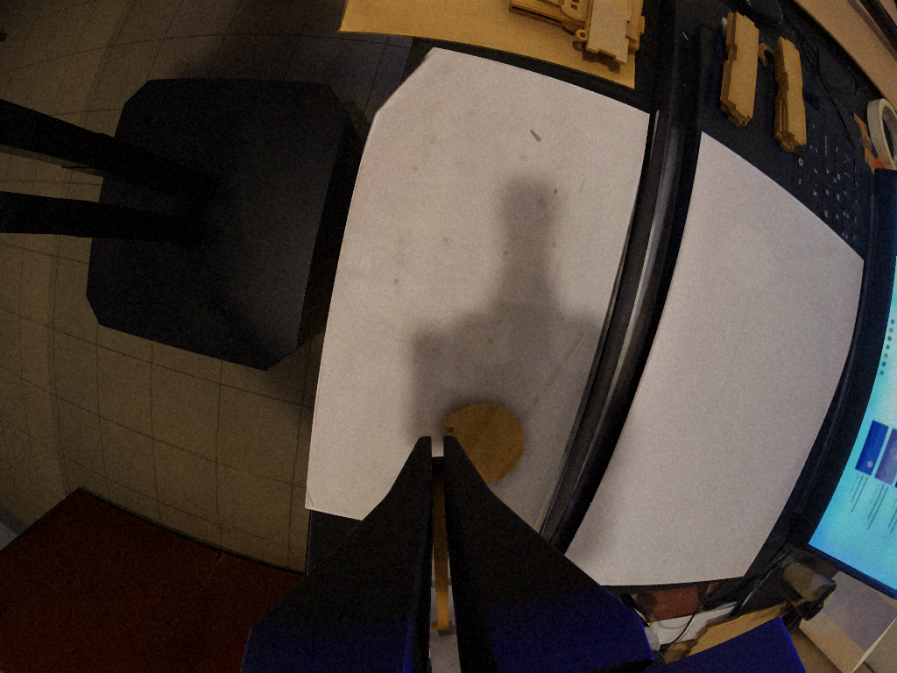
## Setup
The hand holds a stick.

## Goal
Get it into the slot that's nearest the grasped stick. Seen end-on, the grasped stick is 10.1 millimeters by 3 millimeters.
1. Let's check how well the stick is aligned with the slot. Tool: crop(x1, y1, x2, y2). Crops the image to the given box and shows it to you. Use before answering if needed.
crop(390, 570, 490, 670)
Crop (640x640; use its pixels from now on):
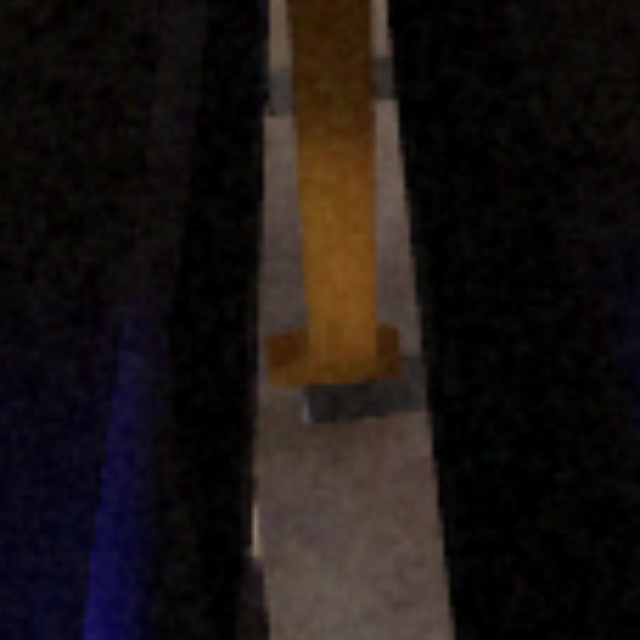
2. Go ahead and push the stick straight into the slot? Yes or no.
No. Tilt the stick's rear end 3.3° to the left and 14.5° further from the camera, pivoting on its leading end. Move the stick 3.5 mm to the right. Then guide it straight in.
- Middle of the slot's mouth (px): [387, 386]
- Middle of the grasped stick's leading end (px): [335, 367]
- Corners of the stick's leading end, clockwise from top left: [267, 355], [400, 344], [405, 377], [270, 389]
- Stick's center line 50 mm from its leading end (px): [320, 46]
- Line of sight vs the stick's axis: 24.2°
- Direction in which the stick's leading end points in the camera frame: [0.01, 0.91, 0.41]
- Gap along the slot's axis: 3.1 mm
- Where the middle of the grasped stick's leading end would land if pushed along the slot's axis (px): [340, 390]
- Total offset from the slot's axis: 3.5 mm
